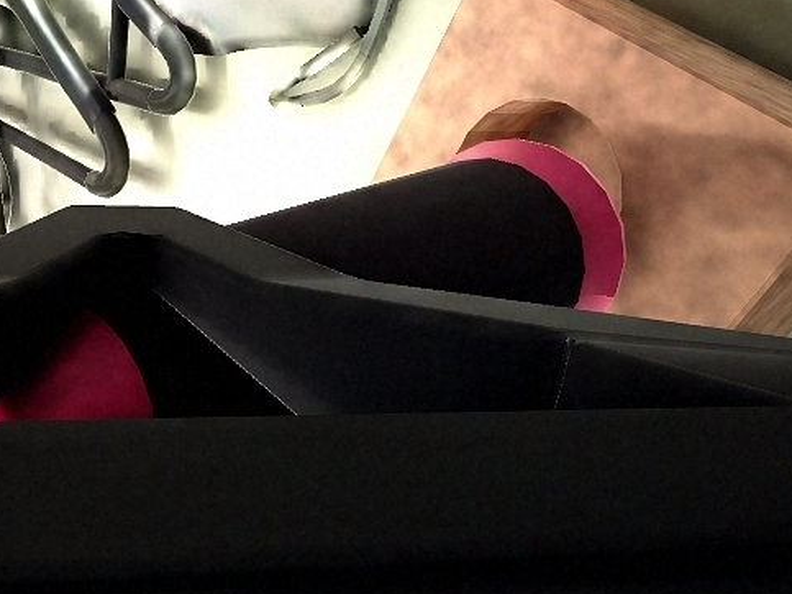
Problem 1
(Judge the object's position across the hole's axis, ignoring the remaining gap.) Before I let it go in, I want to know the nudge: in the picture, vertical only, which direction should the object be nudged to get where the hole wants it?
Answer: Up
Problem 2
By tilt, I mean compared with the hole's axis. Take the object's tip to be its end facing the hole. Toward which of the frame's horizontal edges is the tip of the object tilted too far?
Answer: Toward the top edge
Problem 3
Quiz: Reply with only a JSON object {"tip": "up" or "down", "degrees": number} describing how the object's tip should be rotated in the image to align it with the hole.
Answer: {"tip": "down", "degrees": 7}
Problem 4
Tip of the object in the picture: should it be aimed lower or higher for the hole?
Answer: lower
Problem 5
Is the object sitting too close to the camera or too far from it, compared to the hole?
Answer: Too close
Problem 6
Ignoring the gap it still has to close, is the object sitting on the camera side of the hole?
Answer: Yes
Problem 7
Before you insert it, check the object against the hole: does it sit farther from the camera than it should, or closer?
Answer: Closer
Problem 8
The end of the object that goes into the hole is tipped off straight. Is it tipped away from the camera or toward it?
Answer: away
